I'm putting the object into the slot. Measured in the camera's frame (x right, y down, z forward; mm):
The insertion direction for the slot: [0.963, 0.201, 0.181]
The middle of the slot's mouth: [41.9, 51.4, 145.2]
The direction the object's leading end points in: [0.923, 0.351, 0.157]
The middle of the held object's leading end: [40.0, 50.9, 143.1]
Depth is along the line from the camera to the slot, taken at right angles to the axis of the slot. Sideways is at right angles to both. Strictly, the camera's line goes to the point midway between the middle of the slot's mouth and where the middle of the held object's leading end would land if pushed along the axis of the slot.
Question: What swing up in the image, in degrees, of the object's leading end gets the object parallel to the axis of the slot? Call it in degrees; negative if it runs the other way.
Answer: 9

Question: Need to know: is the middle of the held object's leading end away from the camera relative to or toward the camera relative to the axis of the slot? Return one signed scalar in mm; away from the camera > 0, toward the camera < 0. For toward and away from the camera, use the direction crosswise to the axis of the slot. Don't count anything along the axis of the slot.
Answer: -1.7

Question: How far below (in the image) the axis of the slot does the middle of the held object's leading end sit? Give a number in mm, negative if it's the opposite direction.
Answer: 0.4
